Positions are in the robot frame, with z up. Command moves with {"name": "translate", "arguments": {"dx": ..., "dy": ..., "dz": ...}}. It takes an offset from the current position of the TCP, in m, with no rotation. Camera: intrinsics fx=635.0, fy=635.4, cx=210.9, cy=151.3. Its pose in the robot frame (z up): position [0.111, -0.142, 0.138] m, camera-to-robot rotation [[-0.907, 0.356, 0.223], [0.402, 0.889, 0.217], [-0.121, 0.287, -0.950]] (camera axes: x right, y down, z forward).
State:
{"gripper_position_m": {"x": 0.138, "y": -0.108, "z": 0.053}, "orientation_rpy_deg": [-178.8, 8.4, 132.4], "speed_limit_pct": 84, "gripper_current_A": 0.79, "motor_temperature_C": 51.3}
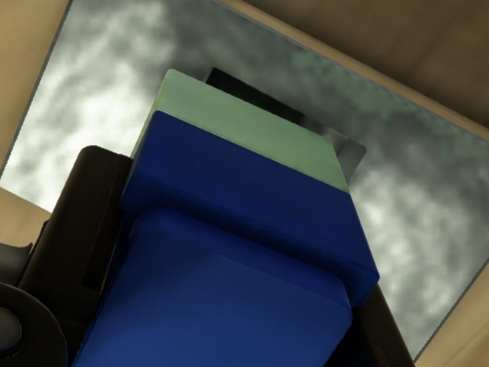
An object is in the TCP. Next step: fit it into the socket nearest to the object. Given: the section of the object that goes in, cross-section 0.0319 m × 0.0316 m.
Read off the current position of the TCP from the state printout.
{"x": 0.138, "y": -0.108, "z": 0.053}
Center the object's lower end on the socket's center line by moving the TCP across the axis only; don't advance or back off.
{"name": "translate", "arguments": {"dx": -0.004, "dy": 0.005, "dz": 0.000}}
